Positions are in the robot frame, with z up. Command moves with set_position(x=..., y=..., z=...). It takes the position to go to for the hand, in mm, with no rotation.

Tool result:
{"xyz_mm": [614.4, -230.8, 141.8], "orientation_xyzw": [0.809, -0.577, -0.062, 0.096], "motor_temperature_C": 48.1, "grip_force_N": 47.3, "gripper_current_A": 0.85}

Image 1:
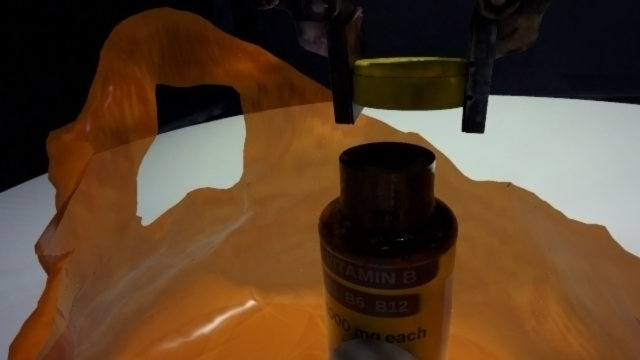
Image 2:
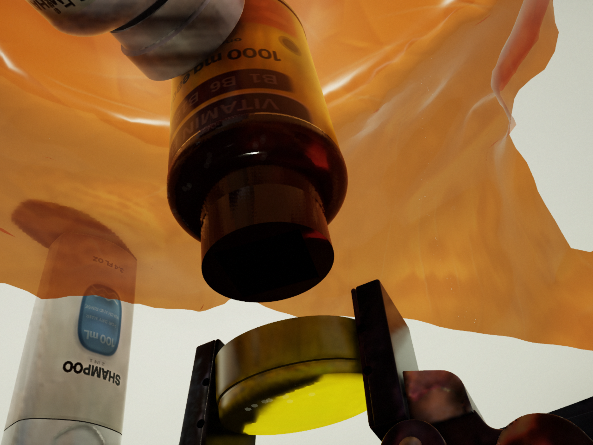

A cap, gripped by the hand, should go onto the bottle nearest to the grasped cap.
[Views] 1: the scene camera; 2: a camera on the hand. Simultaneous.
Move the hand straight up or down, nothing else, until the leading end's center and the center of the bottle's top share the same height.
set_position(x=614.4, y=-230.8, z=126.9)
